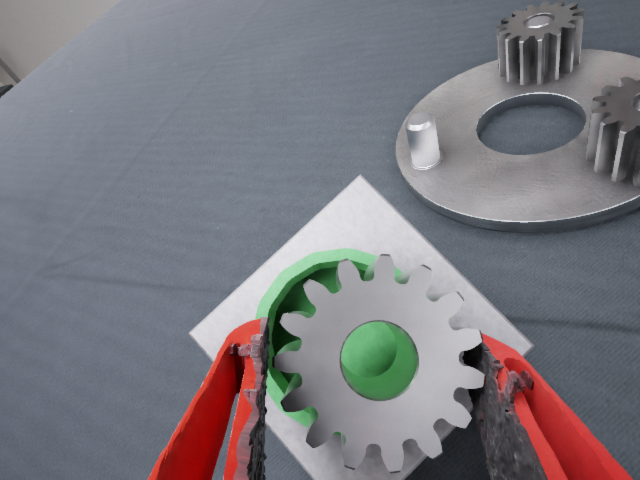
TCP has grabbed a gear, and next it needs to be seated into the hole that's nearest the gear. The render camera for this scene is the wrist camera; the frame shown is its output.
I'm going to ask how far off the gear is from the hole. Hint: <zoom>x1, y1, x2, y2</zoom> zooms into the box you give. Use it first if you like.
<zoom>220, 160, 540, 480</zoom>
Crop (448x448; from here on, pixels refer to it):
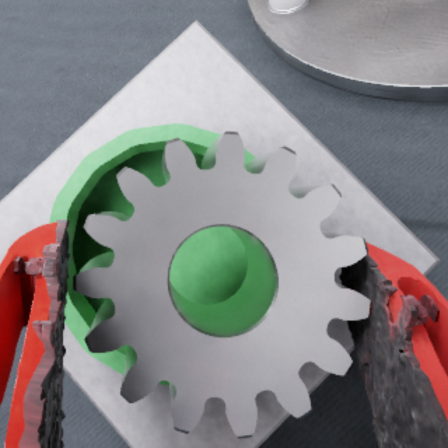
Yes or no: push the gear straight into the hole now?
No. Move the gear 6.3 mm left and 1.7 mm up in the image. Then push it straight in.
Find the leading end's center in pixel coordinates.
(206, 261)
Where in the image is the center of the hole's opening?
(171, 250)
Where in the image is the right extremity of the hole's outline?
(284, 250)
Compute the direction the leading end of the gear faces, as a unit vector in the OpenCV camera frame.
[0.02, 0.15, 0.99]
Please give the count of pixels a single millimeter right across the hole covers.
5.1
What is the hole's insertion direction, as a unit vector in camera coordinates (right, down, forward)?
[0.04, 0.17, 0.98]
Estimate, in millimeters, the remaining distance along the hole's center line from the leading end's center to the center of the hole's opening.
Can't tell exactly from nearly end-on: about 5 to 18 mm. A look from the side would settle it.
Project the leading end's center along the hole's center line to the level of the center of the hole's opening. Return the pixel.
(203, 258)
